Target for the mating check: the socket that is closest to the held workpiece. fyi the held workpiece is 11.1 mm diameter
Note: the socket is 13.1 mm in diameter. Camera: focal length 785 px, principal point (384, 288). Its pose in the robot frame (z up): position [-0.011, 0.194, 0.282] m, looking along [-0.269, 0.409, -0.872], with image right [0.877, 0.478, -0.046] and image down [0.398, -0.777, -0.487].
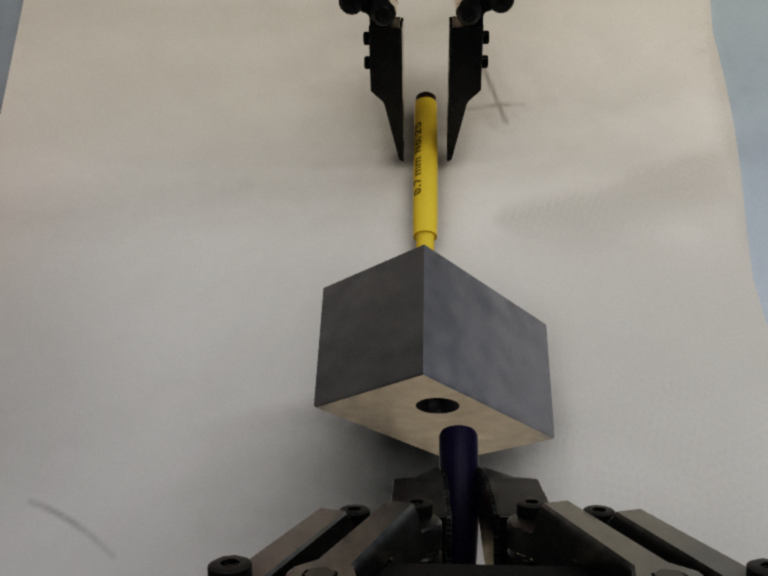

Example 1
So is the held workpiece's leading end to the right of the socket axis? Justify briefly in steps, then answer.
Leading end at (458, 433), socket at (437, 405)
Gap along the axis ≈ 9.7 mm
Pushed straight in, it lands at (458, 401)
Its miss has a component of 20.5 px to the right
Scale that way ≈ 3.36 px/mm
Offset = 20.5 / 3.36 = 6.1 mm
Final answer: Yes
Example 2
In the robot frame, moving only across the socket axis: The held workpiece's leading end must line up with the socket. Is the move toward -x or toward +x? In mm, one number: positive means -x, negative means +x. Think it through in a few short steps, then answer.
Move to the right ≈ -6.1 mm, along [0.89, 0.45, 0.03]
Move away from the viewer ≈ 3.7 mm, along [0.02, 0.01, -1.00]
x: -6.1 × 0.89 + 3.7 × 0.02 = -5.4 mm
Final answer: 5.4
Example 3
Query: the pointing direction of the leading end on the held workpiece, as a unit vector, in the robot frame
[-0.44, 0.89, -0.13]
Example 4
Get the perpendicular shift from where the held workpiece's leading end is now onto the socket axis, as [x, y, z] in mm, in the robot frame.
[-5.4, -2.7, -3.9]
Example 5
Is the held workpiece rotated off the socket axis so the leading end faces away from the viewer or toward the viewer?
Away
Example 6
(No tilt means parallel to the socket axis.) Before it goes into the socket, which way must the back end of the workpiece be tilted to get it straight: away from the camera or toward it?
The back end must be tilted 8° away from the camera.
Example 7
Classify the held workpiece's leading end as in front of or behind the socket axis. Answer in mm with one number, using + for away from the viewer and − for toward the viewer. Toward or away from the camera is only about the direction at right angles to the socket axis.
-3.7
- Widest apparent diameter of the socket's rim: 44 px
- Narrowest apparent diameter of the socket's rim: 15 px
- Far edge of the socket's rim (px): (437, 413)
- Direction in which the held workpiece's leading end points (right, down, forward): [0.04, -0.80, 0.60]
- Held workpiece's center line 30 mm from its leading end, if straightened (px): (459, 539)
